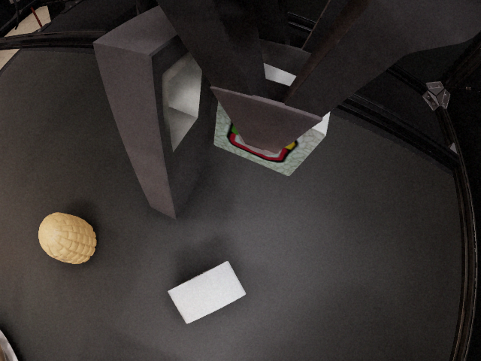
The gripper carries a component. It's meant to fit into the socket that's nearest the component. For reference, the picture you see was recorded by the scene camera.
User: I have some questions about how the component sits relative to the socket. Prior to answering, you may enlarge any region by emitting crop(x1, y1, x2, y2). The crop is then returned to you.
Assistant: crop(100, 20, 330, 250)
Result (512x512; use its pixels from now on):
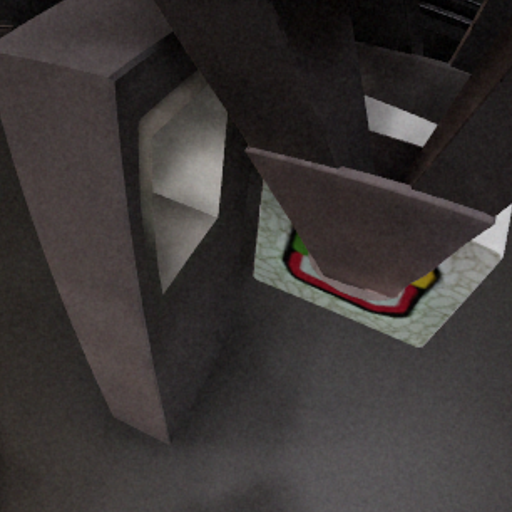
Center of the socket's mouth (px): (191, 186)
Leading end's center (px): (281, 184)
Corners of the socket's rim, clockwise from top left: (148, 139), (232, 63), (218, 216), (161, 297)
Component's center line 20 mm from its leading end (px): (386, 226)
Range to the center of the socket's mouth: 8.6 cm
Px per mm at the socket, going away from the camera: 2.1
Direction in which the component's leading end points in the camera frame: [-0.92, -0.39, -0.01]
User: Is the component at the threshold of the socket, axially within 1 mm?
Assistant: No
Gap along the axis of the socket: 12.3 mm
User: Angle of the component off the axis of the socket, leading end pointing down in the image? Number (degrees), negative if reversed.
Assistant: 1
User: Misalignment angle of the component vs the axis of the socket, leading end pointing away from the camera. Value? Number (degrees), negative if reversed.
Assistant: -1
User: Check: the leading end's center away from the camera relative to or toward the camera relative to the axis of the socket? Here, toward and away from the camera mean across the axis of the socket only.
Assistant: Away
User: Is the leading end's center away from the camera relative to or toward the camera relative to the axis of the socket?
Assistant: Away
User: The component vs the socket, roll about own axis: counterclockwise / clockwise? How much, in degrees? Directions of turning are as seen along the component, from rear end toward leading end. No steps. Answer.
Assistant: 7° counterclockwise
